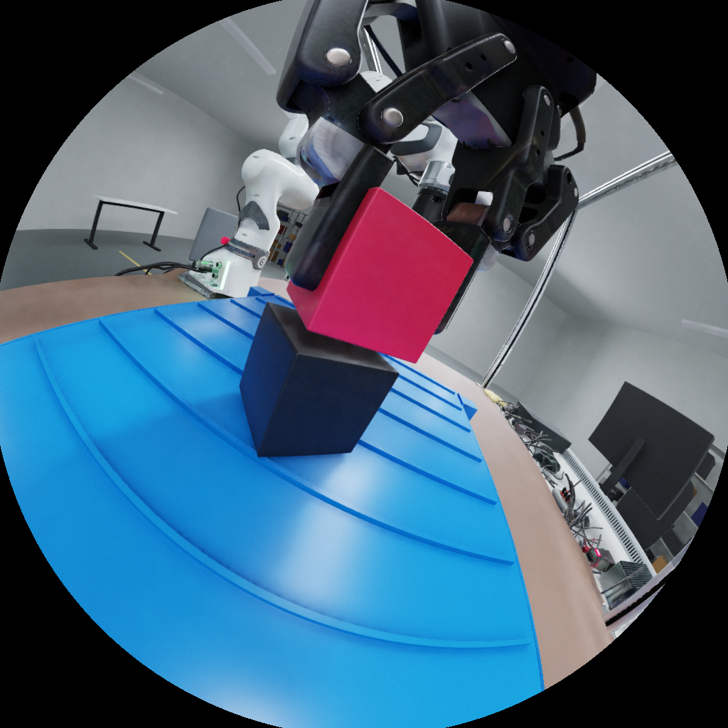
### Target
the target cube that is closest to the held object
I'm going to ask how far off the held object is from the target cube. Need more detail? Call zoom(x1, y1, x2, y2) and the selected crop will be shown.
zoom(190, 200, 490, 500)
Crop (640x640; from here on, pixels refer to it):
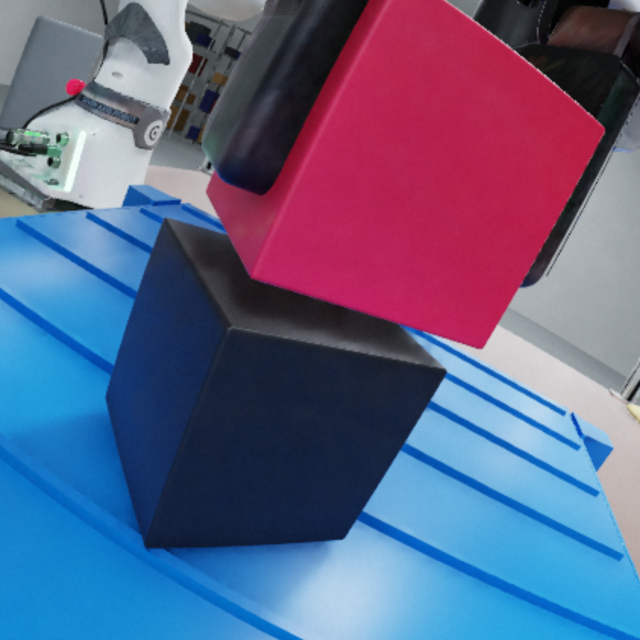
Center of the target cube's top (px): (299, 288)
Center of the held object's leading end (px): (332, 264)
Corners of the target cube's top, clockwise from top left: (162, 214), (338, 267), (451, 371), (227, 327)
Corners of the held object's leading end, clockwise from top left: (203, 192), (379, 256), (483, 351), (248, 279)
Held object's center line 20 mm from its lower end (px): (395, 140)
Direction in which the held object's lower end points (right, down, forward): [-0.45, 0.83, 0.32]
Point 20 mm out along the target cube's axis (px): (360, 163)
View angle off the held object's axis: 77°
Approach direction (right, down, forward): [-0.45, 0.84, 0.31]

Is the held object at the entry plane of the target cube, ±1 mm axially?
No
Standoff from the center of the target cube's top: 5 mm
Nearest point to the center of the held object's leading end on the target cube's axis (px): (314, 257)
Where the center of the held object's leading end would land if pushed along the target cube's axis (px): (317, 294)

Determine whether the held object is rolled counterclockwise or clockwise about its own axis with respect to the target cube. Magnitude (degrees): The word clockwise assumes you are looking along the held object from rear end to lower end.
7° clockwise

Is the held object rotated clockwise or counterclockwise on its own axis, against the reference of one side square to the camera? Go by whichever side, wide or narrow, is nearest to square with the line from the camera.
Counterclockwise
